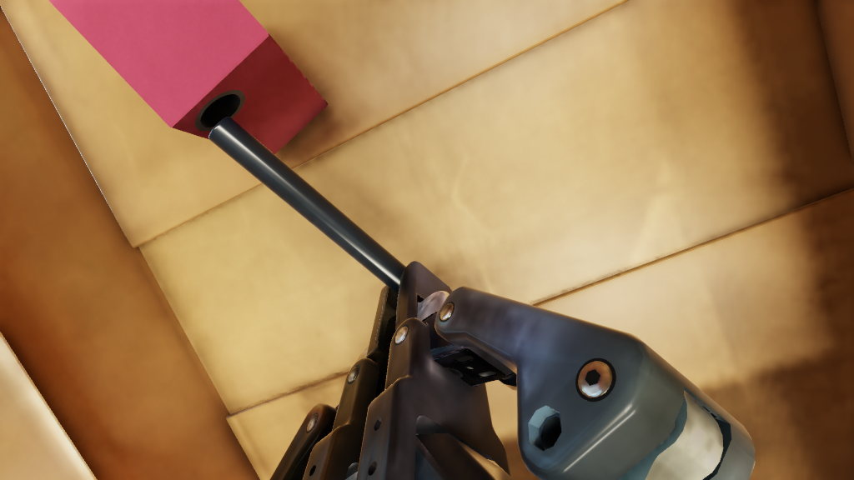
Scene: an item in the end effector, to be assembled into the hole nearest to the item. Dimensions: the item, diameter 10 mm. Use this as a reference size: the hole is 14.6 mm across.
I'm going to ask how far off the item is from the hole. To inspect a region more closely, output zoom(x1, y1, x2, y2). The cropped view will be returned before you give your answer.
zoom(150, 80, 320, 250)
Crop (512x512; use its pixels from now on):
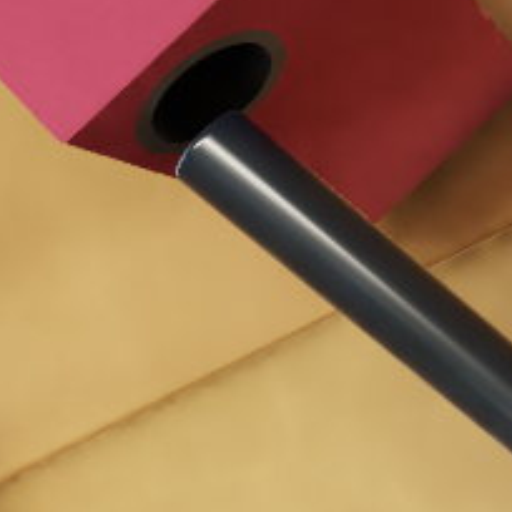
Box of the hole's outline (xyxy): [151, 42, 271, 142]
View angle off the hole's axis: 65 deg
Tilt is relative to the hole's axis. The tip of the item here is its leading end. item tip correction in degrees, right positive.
7
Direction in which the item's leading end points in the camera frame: [-0.72, -0.64, -0.25]
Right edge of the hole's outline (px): (268, 50)
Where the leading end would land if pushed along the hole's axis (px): (189, 124)
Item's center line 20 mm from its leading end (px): (361, 272)
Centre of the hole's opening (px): (213, 93)
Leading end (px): (208, 143)
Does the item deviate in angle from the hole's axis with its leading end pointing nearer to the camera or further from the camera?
Nearer
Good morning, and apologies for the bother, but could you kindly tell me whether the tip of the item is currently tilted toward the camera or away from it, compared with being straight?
Toward
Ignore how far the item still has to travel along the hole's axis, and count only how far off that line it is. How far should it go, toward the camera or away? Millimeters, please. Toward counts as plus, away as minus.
+2.2 mm
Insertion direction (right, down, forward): [-0.67, -0.74, -0.09]
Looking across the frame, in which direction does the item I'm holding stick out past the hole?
To the left.
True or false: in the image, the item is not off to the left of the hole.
False
